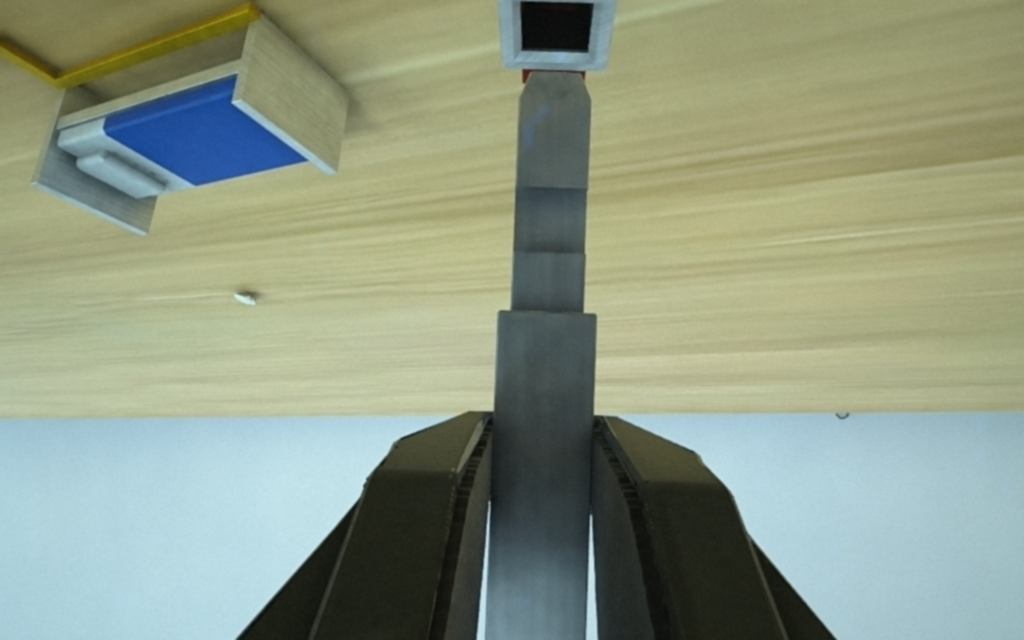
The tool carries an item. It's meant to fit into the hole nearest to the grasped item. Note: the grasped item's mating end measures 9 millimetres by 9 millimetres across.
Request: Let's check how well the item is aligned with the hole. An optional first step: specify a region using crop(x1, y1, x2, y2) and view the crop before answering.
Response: crop(400, 0, 750, 350)
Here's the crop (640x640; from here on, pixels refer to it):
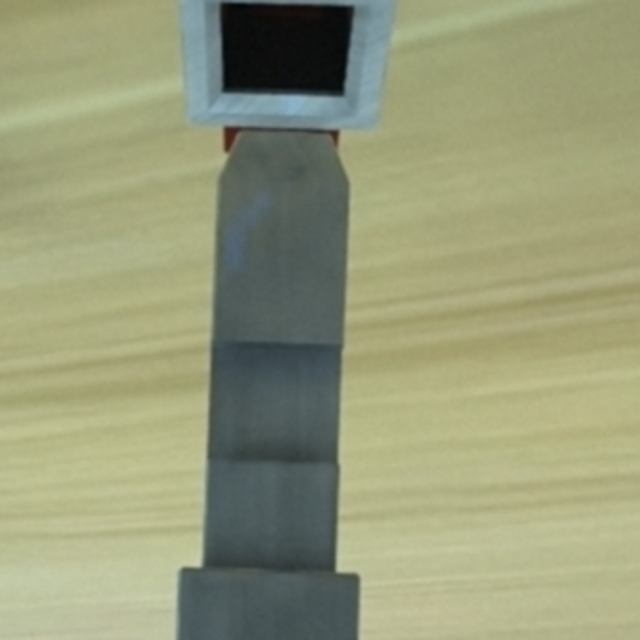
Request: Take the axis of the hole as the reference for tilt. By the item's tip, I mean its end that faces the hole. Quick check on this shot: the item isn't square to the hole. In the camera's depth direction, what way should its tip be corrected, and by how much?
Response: Away from the camera, 16°
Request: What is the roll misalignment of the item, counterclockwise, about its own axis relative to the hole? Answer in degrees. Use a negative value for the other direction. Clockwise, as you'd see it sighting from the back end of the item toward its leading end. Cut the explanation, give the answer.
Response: -1
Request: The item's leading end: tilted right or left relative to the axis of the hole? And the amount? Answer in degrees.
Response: Left, 1°
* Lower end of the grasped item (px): [283, 147]
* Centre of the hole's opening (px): [284, 61]
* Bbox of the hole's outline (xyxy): [212, 7, 361, 111]
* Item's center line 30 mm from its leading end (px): [267, 569]
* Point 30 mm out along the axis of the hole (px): [265, 439]
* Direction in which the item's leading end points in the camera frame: [0.04, -1.00, 0.03]
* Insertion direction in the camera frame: [0.06, -0.95, 0.30]
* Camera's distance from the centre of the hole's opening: 9.8 cm
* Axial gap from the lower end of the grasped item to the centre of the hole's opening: 7.3 mm
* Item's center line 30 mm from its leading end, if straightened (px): [263, 544]
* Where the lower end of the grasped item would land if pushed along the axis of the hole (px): [287, 62]
